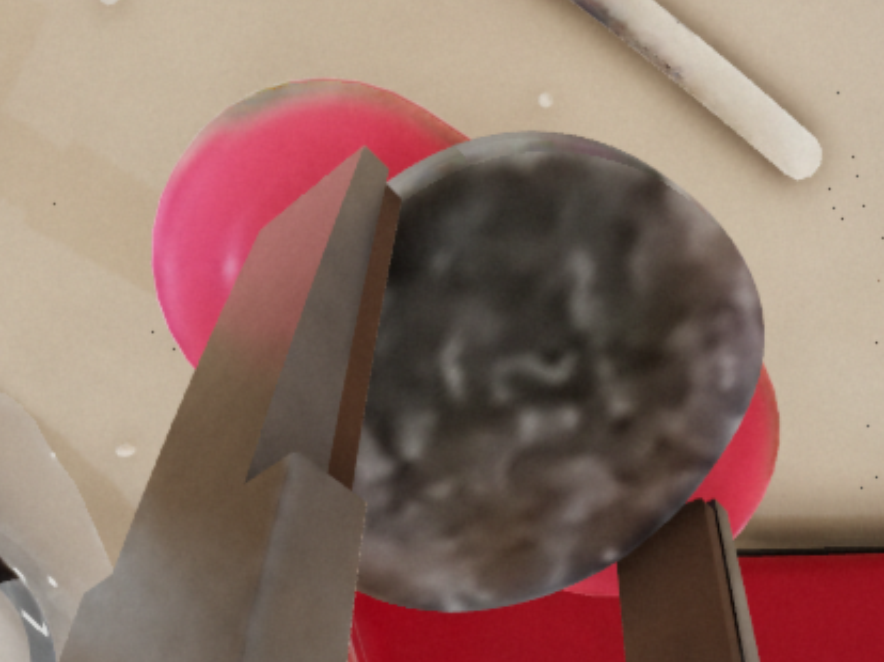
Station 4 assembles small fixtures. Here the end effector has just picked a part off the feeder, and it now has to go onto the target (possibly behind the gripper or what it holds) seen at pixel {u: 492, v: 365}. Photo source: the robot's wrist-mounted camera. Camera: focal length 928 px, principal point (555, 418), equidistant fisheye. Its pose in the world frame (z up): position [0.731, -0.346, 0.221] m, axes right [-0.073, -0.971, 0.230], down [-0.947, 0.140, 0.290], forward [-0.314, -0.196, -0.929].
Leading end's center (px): (509, 385)
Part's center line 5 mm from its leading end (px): (520, 404)
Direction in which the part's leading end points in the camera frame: [-0.31, -0.51, 0.80]
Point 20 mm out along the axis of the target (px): (520, 405)
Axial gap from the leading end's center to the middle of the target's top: 10.9 mm
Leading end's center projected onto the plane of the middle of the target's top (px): (495, 365)
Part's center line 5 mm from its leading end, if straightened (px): (517, 395)

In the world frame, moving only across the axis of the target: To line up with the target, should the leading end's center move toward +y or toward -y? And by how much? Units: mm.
+y, 0.4 mm

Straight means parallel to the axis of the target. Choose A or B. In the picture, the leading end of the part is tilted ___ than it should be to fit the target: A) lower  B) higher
B

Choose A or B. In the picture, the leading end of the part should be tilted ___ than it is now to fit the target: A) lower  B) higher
A

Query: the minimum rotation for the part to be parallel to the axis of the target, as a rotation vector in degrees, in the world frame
[-4, 15, 0]

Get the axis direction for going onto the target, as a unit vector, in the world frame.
[0.00, 0.00, -1.00]

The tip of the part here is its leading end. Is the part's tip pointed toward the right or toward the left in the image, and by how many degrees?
Toward the left, 5°
